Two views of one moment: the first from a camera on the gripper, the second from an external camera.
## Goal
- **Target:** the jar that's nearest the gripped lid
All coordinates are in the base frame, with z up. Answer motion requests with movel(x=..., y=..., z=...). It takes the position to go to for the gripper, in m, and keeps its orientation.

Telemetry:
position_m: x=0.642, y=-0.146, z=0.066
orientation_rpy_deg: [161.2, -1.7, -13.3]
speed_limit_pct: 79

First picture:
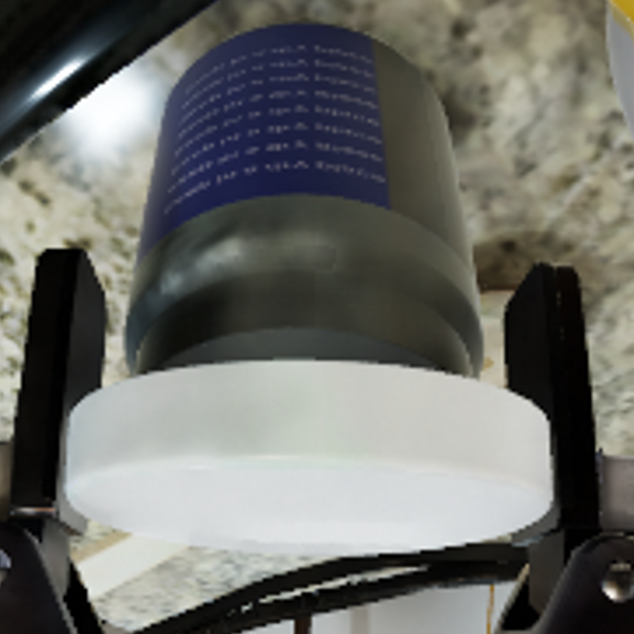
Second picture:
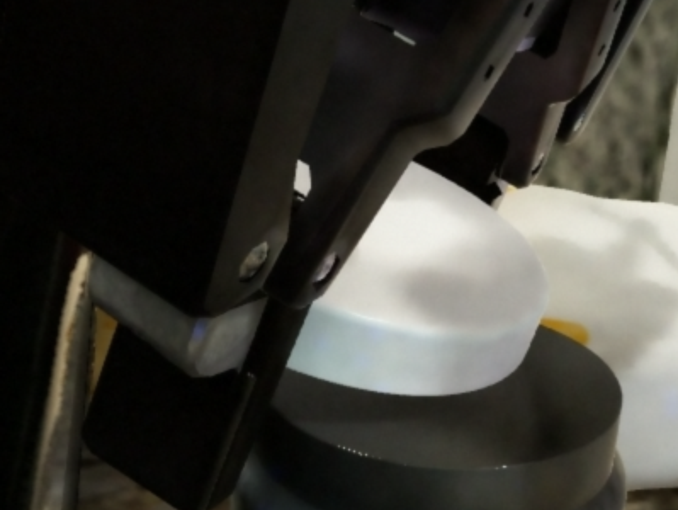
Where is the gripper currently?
x=0.642, y=-0.146, z=0.066

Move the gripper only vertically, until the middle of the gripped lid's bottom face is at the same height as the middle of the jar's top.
movel(x=0.642, y=-0.146, z=0.054)
